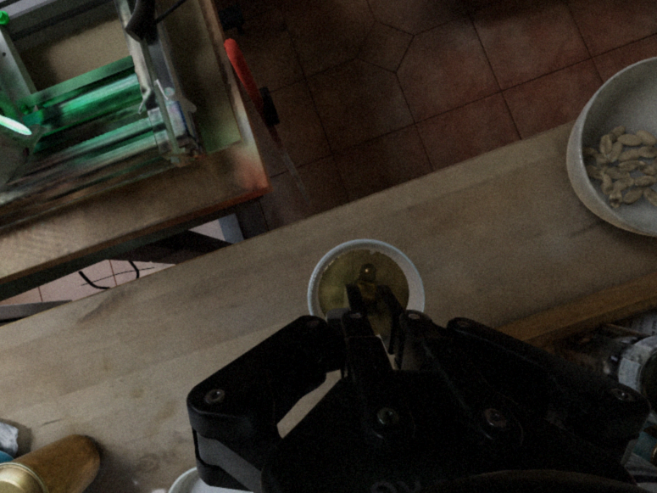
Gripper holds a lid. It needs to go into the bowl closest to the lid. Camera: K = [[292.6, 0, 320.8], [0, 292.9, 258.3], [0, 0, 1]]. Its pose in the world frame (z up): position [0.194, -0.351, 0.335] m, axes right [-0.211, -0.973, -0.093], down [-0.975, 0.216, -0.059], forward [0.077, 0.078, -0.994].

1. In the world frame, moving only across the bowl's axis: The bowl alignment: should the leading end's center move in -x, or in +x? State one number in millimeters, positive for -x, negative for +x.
6
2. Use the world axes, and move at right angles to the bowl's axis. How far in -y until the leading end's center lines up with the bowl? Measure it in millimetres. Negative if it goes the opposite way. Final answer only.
3
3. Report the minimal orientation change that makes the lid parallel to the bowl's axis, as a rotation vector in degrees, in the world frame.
[2, 12, 0]
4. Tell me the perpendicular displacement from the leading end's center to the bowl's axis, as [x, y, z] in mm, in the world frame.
[-5.8, -2.8, 0.0]
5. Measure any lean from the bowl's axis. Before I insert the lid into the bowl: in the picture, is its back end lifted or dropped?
Dropped
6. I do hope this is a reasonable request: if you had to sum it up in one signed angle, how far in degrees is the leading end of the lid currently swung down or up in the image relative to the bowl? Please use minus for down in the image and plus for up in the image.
+12°
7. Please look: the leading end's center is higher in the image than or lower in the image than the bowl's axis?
higher
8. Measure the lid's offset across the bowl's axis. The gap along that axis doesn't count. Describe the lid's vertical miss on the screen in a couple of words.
Too far up
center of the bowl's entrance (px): (366, 298)
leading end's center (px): (362, 293)
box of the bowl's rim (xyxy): [312, 243, 422, 354]
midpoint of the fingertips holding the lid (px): (364, 301)
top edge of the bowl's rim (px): (365, 243)
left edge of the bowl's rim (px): (311, 298)
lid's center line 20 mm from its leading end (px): (364, 302)
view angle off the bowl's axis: 5°
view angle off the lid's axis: 16°
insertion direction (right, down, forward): [0.09, 0.06, 0.99]
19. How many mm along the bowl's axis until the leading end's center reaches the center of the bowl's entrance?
Hard to tell from nearly end-on: probably 14 to 38 mm. A side view would help.
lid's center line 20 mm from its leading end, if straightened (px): (364, 295)
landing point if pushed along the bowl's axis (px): (361, 291)
